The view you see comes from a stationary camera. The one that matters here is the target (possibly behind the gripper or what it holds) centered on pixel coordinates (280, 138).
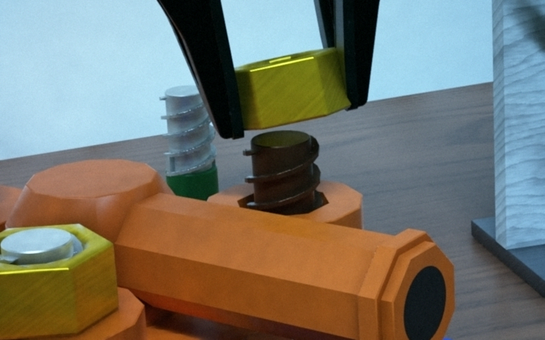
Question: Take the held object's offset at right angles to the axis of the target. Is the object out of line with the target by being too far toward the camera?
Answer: No
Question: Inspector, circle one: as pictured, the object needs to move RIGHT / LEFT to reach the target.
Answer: Left
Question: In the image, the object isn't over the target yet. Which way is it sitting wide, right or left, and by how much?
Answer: Right, 3.5 mm
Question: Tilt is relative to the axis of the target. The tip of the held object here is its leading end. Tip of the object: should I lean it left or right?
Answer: Left.
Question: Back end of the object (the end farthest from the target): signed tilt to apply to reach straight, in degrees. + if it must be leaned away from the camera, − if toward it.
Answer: -10°
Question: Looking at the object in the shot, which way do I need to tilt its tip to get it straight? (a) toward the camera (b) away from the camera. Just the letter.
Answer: b
